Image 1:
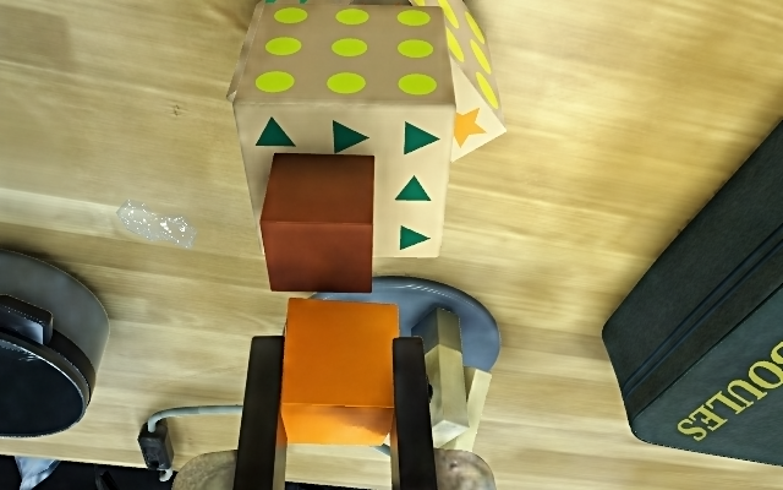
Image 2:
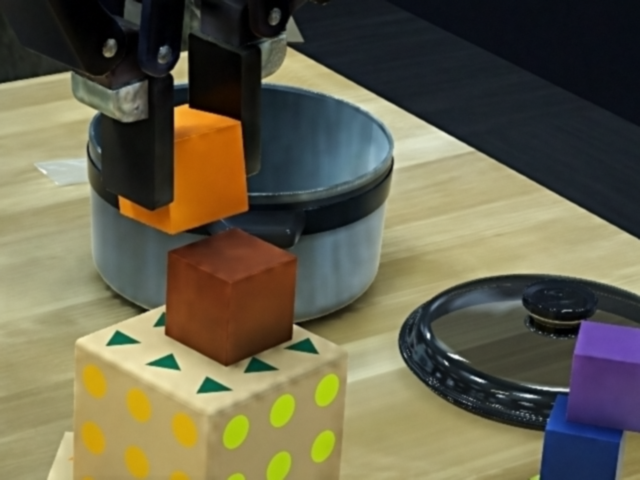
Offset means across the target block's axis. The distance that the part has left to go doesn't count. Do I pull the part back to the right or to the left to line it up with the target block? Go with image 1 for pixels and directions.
left

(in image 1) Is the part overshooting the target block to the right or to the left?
right

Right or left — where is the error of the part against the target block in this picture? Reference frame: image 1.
Right

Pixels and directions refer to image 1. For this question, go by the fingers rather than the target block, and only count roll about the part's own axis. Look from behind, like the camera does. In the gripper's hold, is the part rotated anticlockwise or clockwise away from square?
It's rotated clockwise by 7 degrees.

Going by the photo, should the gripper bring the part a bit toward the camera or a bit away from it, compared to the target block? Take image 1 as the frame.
A bit toward the camera, 14 mm.

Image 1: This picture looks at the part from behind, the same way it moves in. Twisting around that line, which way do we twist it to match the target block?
Counterclockwise.

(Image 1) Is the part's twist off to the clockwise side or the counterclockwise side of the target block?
clockwise

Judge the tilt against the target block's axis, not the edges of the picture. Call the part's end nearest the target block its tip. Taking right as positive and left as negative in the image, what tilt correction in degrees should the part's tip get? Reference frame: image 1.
3°

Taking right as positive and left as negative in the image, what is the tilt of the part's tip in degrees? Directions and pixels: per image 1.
-3°

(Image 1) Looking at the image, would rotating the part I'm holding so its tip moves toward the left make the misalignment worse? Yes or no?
Yes

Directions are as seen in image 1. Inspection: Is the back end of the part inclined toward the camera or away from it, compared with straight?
The back end is inclined 8° away from the camera.

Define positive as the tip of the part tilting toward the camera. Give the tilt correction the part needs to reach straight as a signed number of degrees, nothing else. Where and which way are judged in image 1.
-8

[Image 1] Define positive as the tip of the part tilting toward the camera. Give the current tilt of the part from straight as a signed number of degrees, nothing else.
8
